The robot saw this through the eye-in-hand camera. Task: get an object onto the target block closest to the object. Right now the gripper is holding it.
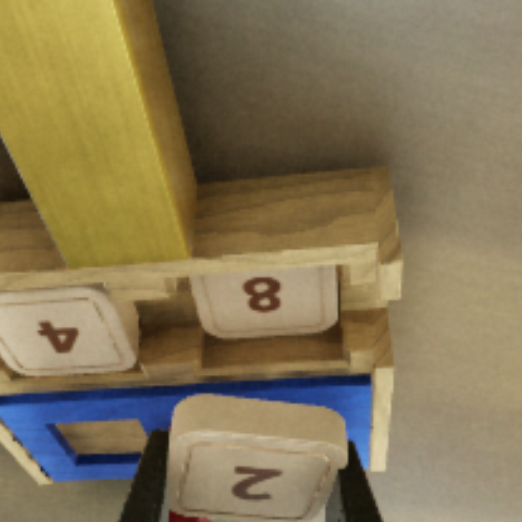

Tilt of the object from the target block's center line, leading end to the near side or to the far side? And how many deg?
5 degrees to the far side

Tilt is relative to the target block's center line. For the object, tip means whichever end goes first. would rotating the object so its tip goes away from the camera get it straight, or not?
no

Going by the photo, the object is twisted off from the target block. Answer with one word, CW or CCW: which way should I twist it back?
CCW

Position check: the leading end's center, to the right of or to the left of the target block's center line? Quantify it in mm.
2.5 mm left

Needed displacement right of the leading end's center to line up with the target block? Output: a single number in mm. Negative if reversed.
2.5

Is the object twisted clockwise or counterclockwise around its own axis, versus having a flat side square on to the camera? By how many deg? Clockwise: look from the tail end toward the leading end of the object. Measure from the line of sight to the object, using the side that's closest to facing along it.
10 degrees clockwise

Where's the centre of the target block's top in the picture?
x=264, y=295

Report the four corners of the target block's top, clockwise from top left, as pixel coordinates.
x=178, y=252, x=335, y=239, x=339, y=333, x=205, y=342

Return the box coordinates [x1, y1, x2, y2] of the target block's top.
[178, 239, 339, 342]

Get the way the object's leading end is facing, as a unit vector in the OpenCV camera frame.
[0.02, -0.77, 0.63]

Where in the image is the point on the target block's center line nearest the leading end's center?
x=265, y=441

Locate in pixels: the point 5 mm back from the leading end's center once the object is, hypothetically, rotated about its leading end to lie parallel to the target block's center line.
x=250, y=472

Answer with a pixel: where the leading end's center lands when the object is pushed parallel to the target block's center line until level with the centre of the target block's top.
x=251, y=300

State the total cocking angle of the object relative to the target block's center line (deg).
5
